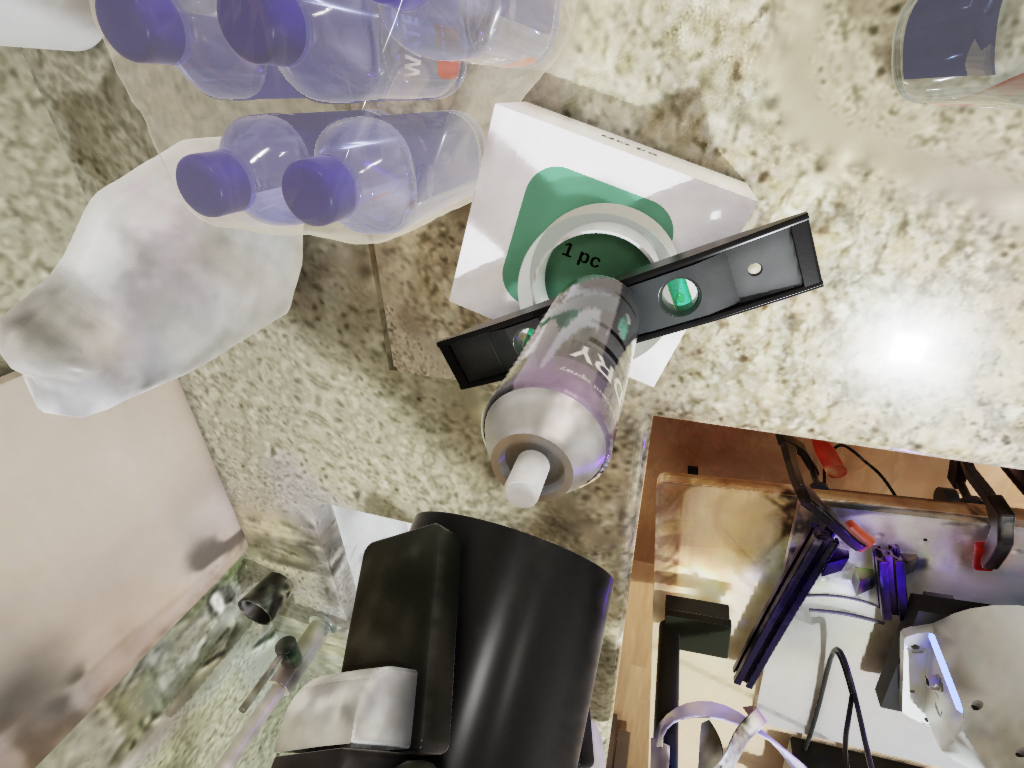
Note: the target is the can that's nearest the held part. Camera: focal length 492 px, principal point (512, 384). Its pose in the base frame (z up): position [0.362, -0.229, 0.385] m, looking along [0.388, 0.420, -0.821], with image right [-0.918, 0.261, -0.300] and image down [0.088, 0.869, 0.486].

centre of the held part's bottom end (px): (512, 550)
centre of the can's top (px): (519, 495)
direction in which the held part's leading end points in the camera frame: [0.30, -0.83, 0.46]
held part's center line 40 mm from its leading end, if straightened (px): (446, 716)
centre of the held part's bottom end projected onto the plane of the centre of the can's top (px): (545, 466)

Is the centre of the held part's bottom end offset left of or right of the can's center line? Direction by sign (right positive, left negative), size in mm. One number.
3.9

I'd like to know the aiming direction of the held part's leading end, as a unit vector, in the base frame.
[-0.17, -0.45, -0.87]

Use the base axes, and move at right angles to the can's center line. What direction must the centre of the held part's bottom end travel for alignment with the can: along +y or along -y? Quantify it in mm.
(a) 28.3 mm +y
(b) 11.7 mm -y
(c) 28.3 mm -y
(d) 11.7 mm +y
d

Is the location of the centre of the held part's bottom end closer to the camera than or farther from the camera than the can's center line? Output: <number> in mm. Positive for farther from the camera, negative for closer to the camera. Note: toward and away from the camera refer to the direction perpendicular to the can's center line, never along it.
-16.1

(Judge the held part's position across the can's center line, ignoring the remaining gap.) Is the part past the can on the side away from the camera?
No

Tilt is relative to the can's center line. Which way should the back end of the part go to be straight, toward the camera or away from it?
Toward the camera, by 29°.

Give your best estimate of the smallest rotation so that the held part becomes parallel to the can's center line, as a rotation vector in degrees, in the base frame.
[27, -10, 0]

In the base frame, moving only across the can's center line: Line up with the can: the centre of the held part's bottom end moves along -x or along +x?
+x
